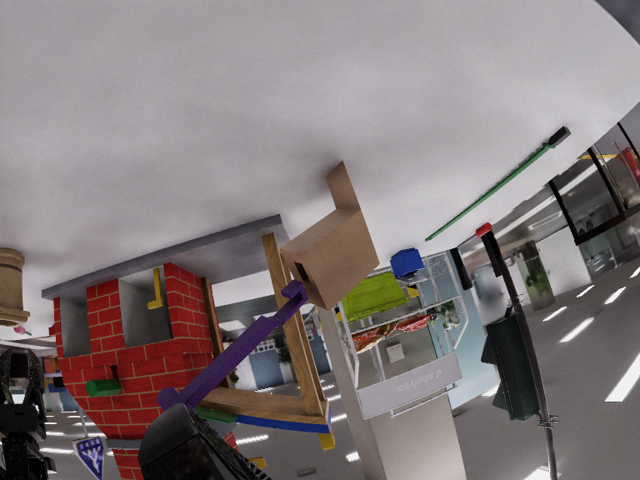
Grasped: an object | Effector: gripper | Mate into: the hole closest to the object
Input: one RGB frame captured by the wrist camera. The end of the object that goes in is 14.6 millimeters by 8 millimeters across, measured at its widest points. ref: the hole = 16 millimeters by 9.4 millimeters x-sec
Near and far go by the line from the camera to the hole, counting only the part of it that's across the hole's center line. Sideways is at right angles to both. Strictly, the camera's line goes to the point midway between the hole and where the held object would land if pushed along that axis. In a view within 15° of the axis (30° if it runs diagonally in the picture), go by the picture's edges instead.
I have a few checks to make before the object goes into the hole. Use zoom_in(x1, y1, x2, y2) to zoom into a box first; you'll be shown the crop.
zoom_in(220, 250, 330, 360)
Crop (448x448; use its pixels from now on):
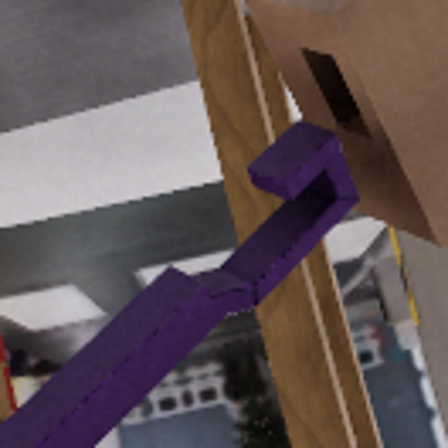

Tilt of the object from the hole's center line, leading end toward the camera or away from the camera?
away

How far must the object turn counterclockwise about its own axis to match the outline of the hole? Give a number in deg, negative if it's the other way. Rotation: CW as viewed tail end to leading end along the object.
11

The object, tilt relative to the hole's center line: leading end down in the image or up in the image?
up

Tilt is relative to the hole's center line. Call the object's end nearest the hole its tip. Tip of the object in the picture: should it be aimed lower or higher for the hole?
lower

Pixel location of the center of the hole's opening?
(336, 93)

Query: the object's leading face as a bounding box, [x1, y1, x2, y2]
[298, 117, 361, 200]

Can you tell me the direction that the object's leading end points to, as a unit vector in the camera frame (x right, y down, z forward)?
[0.60, -0.55, 0.59]

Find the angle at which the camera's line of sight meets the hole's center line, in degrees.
67

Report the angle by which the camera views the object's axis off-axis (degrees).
63

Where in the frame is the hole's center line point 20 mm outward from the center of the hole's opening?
(238, 169)

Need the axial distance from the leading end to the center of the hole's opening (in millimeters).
6.9

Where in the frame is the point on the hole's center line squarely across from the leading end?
(303, 119)
